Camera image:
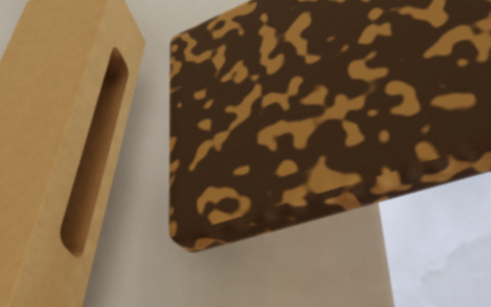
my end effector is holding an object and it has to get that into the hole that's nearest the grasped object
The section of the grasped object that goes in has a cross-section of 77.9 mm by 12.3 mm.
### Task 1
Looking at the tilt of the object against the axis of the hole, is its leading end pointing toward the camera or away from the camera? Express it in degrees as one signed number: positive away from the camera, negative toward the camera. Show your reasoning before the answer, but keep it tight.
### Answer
If it were straight, the object would be seen about 70° from end-on
It's seen about 66° from end-on
Its tail end leans 70 - 66 = 4° toward the camera, so its leading end points away from the camera
So: 4
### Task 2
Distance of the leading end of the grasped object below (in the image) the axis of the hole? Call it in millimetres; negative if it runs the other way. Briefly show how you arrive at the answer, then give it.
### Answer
Leading end at x=175, y=134, hole at x=99, y=141
Gap along the axis ≈ 26.3 mm
Pushed straight in, it lands at x=97, y=145
Its miss has a component of 3.5 px down in the image
Scale that way ≈ 3.16 px/mm
Offset = 3.5 / 3.16 = 1.1 mm
So: 1.1
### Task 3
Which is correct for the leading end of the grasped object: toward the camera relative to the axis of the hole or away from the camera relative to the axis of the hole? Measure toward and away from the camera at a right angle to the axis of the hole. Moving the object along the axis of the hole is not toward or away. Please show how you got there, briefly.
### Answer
Leading end at x=175, y=134, hole at x=99, y=141
Gap along the axis ≈ 26.3 mm
Pushed straight in, it lands at x=97, y=145
Its miss has a component of 2.0 px toward the camera
Scale that way ≈ 1.48 px/mm
Offset = 2.0 / 1.48 = 1.4 mm
So: toward
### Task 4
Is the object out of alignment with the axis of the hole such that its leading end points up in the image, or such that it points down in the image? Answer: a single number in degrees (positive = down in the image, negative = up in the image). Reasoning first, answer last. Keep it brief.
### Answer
Leading end at x=175, y=134
50 mm back along its center line: x=339, y=70
If it were straight, that would be at x=350, y=109
The difference has a component of 39.8 px up in the image
At about 3.81 px/mm, that's 39.8 / 3.81 = 10.4 mm
Its tail end leans asin(10.4 / 50) = 12° that way, so its leading end points down in the image
So: 12
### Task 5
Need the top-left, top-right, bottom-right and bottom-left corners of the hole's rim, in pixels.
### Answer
x=114, y=42, x=129, y=70, x=80, y=263, x=57, y=239
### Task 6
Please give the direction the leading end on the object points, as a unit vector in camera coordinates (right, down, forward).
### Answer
[-0.84, 0.31, 0.44]
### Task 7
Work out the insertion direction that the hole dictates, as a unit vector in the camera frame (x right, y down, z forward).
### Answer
[-0.92, 0.12, 0.38]
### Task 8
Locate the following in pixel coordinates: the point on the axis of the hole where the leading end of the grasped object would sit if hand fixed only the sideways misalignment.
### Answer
x=176, y=130
